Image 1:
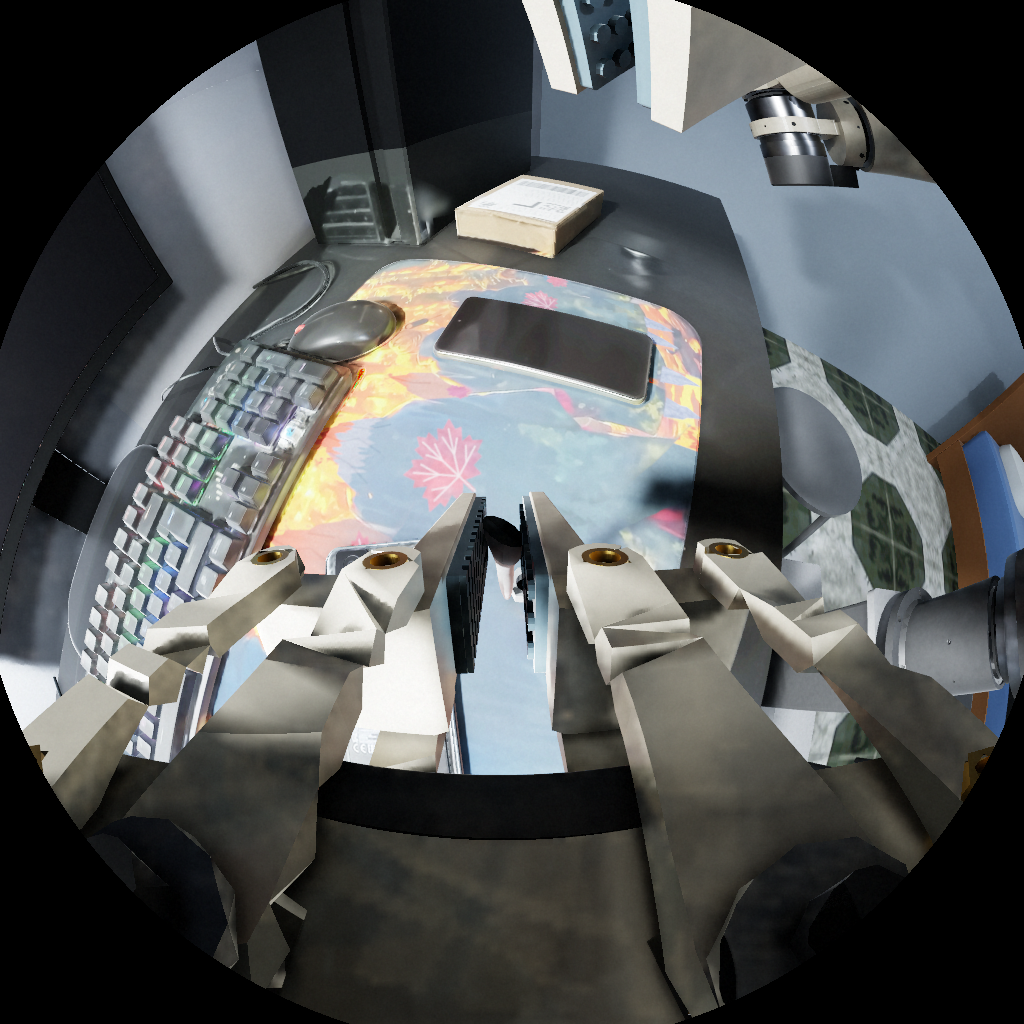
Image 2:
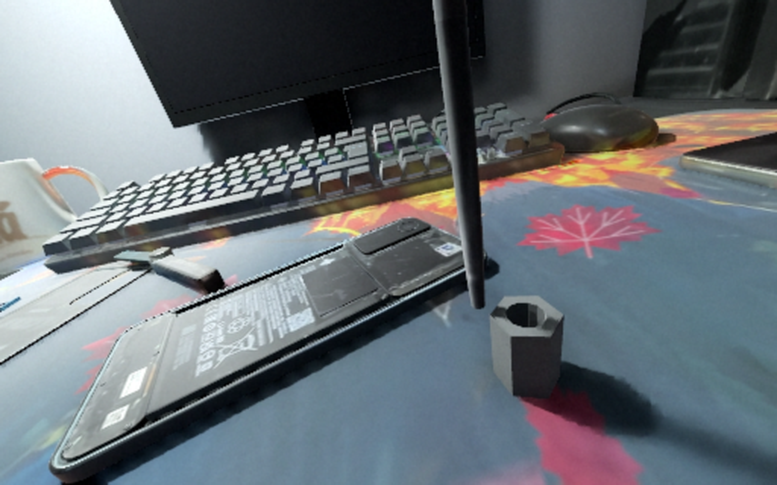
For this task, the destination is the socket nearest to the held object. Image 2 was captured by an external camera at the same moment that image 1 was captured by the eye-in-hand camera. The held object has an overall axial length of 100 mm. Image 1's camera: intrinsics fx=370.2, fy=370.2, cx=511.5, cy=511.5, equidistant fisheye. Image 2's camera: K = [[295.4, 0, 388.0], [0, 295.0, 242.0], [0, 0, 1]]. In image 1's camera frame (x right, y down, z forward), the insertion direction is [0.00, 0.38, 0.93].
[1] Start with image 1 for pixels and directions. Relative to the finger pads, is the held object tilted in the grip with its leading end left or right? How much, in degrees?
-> 0°
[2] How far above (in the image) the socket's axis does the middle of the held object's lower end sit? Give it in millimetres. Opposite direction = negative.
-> -7.3
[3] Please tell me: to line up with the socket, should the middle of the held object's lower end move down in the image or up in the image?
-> Up
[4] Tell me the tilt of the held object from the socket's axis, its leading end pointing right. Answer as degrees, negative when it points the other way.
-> 0
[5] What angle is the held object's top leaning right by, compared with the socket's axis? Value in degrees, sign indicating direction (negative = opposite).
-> 0
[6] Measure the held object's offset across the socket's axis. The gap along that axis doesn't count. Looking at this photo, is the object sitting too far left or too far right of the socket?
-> It's sitting too far left.
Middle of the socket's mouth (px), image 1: (525, 581)
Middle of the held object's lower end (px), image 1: (507, 596)
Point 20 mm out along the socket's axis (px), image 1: (526, 573)
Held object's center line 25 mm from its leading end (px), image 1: (506, 587)
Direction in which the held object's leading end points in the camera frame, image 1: [0.00, 0.37, 0.93]
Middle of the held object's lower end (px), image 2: (478, 304)
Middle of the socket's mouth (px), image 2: (525, 314)
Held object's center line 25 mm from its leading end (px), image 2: (470, 221)
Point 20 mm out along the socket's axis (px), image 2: (525, 244)
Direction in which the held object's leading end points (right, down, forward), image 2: [0.21, 0.87, 0.44]
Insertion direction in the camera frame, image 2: [0.21, 0.88, 0.44]
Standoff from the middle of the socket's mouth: 0.5 mm
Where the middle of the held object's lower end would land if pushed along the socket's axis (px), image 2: (478, 306)
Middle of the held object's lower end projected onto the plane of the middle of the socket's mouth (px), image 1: (507, 596)
